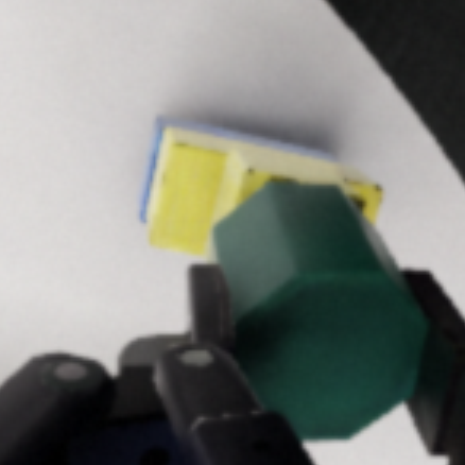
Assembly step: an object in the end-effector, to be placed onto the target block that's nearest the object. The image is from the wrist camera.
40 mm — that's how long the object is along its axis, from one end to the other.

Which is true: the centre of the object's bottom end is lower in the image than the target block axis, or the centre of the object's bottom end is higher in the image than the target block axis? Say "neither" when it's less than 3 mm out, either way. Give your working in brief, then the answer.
Leading end at [291, 260], target block at [290, 244]
Gap along the axis ≈ 11.0 mm
Pushed straight on, it lands at [282, 245]
Its miss has a component of 1.6 px down in the image
Scale that way ≈ 4.12 px/mm
Offset = 1.6 / 4.12 = 0.4 mm
Final answer: neither
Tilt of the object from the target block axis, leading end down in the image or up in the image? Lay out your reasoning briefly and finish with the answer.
Leading end at [291, 260]
30 mm back along its center line: [315, 333]
If it were straight, that would be at [322, 309]
The difference has a component of 24.8 px down in the image
At about 4.92 px/mm, that's 24.8 / 4.92 = 5.0 mm
Its tail end leans asin(5.0 / 30) = 10° that way, so its leading end points up in the image
Final answer: up
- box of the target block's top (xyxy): [211, 167, 369, 315]
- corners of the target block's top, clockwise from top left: [244, 167], [369, 197], [333, 315], [211, 290]
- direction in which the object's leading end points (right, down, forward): [-0.01, -0.44, 0.90]
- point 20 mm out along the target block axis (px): [309, 271]
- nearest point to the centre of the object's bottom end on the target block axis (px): [300, 258]
